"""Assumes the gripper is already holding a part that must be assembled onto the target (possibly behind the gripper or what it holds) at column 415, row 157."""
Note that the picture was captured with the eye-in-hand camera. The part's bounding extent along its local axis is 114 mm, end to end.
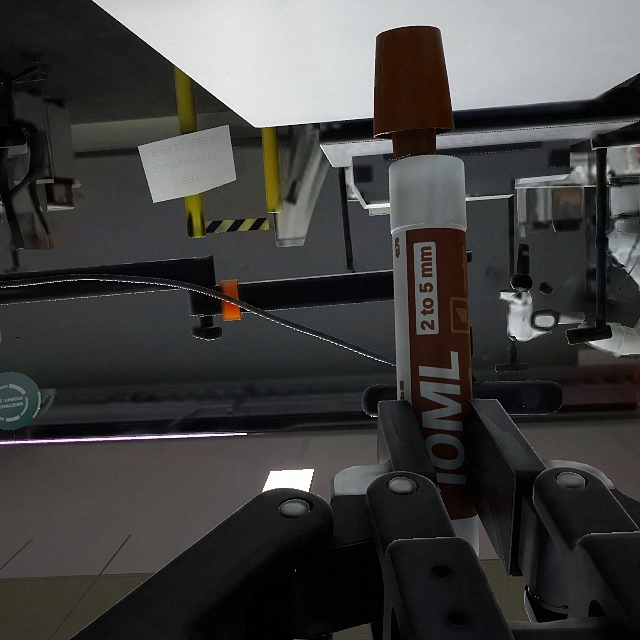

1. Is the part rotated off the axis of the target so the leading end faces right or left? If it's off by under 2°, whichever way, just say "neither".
neither
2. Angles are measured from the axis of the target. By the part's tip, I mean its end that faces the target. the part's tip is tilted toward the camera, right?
no
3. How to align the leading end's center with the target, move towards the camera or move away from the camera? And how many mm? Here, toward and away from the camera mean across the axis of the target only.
Can't tell exactly from this view: probably between 9.0 mm towards and 4.0 mm away. I'd look again from closer, or from another side.
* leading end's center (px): [426, 165]
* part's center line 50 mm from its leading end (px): [433, 375]
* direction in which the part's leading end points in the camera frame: [-0.02, -1.00, 0.09]
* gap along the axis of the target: 2.1 mm
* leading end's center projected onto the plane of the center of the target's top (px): [425, 156]
